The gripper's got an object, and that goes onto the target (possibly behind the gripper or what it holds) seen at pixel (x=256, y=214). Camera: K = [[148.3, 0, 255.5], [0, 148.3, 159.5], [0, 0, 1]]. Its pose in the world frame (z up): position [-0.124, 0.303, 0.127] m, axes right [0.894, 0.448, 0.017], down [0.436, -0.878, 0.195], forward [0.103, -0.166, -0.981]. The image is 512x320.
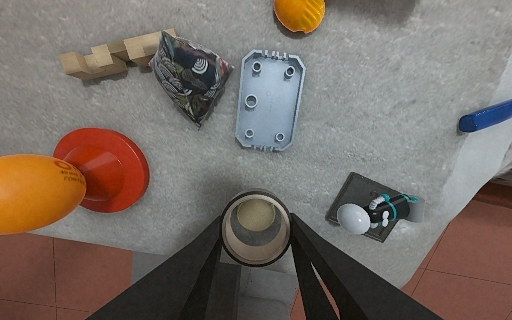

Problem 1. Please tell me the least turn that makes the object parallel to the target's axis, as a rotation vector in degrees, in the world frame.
[12, 7, 0]

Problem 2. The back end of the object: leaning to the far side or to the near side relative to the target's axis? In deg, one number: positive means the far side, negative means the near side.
-14

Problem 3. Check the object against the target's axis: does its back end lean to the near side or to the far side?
near side

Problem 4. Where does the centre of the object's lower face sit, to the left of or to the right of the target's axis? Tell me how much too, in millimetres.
0.2 mm left

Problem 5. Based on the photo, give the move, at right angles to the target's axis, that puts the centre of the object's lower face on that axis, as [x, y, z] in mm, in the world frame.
[0.4, -0.3, 0.0]

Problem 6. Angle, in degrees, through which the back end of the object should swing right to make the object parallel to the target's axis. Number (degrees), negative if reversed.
0

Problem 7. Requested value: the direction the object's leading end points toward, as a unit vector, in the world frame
[0.12, -0.21, -0.97]

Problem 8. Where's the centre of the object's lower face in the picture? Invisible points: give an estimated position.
x=255, y=219

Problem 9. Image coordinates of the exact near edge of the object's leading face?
x=255, y=187

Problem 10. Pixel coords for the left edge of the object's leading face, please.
x=224, y=220

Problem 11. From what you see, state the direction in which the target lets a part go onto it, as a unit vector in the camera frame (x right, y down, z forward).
[-0.02, -0.19, 0.98]

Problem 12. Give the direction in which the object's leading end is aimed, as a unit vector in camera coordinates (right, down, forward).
[0.00, 0.05, 1.00]

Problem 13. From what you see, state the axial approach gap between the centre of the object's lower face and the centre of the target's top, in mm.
7.6

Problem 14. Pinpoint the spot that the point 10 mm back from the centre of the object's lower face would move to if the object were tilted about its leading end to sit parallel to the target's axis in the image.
x=256, y=228

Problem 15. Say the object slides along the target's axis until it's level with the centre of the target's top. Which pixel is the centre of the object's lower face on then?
x=255, y=214
